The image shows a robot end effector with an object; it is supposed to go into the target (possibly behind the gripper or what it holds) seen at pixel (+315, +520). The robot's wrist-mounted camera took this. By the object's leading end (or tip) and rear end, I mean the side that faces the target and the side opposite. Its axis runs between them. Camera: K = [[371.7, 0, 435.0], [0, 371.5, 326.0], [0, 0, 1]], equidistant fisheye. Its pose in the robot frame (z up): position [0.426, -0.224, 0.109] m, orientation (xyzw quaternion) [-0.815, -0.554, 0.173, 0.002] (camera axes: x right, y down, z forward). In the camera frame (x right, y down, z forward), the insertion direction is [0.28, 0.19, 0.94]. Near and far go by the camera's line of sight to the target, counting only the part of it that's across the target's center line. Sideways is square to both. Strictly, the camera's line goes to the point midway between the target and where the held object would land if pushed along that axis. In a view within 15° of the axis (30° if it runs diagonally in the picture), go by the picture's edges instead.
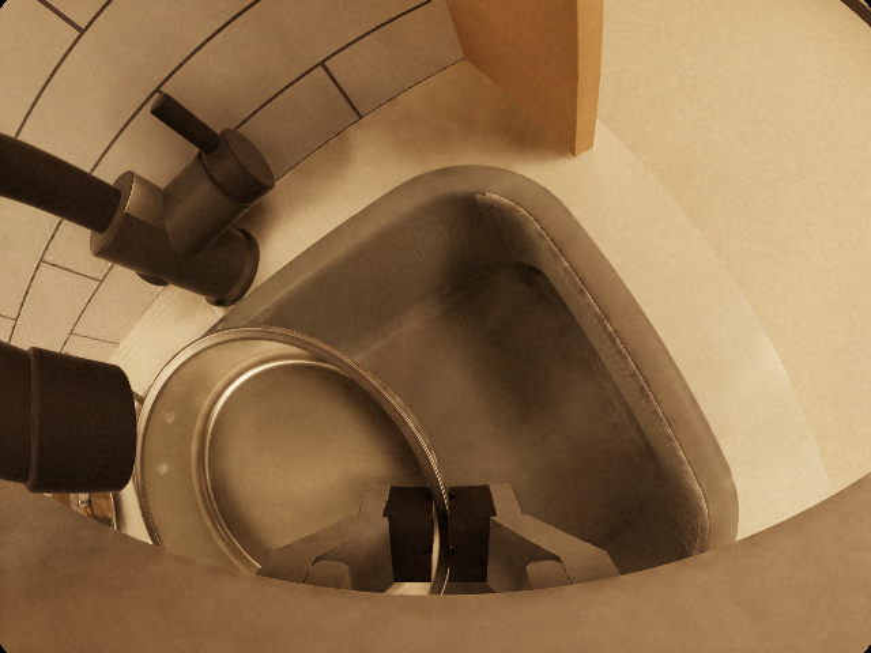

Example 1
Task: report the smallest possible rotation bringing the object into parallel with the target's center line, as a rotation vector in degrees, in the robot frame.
[8, -8, 0]
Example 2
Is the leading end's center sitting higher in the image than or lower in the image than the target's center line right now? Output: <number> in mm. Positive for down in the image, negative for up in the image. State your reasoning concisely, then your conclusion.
Leading end at (304, 488), target at (315, 520)
Gap along the axis ≈ 8.2 mm
Pushed straight in, it lands at (319, 484)
Its miss has a component of 32.0 px up in the image
Scale that way ≈ 2.95 px/mm
Offset = 32.0 / 2.95 = 10.8 mm
So: -10.8
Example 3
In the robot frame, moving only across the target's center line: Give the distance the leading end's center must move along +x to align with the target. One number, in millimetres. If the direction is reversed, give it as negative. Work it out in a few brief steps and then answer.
Move down in the image ≈ 10.8 mm, along [0.99, 0.11, 0.00]
Move farther from the camera ≈ 7.8 mm, along [0.11, -0.99, 0.00]
x: 10.8 × 0.99 + 7.8 × 0.11 = 11.6 mm
So: 11.6
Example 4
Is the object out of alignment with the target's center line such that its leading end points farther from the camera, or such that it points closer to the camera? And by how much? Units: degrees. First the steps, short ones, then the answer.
Leading end at (304, 488)
20 mm back along its center line: (273, 509)
If it were straight, that would be at (262, 500)
The difference has a component of 6.1 px closer to the camera
At about 2.53 px/mm, that's 6.1 / 2.53 = 2.4 mm
Its rear end leans asin(2.4 / 20) = 7° that way, so its leading end points farther from the camera
So: farther, 7°
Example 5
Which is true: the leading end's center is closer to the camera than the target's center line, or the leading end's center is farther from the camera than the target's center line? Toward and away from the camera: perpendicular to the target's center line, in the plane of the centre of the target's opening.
closer
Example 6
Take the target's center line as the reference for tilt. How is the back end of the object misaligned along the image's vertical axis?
Tilted down
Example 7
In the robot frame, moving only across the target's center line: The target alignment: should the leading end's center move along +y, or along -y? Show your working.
Move down in the image ≈ 10.8 mm, along [0.99, 0.11, 0.00]
Move farther from the camera ≈ 7.8 mm, along [0.11, -0.99, 0.00]
y: 10.8 × 0.11 + 7.8 × -0.99 = -6.5 mm
So: -y
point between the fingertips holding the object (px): (441, 508)
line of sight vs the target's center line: 39°
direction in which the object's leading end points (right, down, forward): [0.10, 0.11, 0.99]
